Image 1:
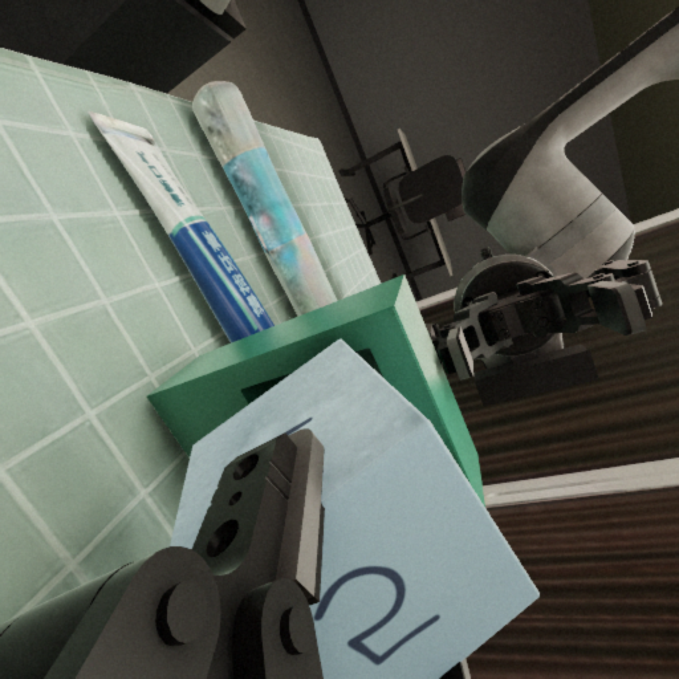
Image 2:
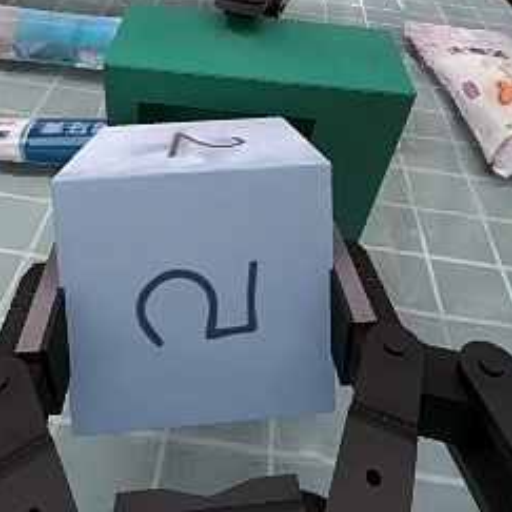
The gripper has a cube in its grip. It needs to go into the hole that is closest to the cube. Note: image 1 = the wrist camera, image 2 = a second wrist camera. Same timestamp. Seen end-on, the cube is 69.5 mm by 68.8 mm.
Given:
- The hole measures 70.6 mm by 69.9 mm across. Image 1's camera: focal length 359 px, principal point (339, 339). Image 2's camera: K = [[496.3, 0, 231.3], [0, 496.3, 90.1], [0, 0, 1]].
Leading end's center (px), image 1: (317, 450)
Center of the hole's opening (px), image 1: (332, 431)
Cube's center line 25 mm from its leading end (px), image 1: (332, 489)
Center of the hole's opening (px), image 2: (220, 172)
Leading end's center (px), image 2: (198, 207)
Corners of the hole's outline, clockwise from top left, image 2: (137, 101), (316, 119), (287, 231), (140, 217)
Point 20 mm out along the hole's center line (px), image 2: (217, 208)
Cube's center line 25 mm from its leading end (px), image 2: (198, 232)
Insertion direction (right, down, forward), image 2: [0.04, -0.59, 0.81]
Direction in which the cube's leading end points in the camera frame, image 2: [-0.07, -0.11, 0.99]
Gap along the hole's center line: 23 mm
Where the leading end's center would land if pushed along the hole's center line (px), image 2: (203, 165)
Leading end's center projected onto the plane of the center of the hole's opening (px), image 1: (331, 417)
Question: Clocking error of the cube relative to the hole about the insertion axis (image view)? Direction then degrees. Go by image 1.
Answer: CCW 7 deg
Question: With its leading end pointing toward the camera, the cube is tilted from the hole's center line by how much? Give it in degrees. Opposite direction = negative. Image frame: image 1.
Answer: -20
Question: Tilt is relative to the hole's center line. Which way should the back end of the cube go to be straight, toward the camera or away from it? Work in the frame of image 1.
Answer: Away from the camera, by 20°.
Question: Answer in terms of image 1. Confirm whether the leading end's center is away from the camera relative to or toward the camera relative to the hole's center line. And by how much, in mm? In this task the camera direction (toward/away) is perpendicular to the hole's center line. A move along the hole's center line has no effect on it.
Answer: 8 mm toward
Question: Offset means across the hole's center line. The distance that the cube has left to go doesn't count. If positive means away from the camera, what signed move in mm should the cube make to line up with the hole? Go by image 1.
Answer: +8 mm
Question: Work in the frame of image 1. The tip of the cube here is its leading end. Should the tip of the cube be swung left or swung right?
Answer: It should be swung right.
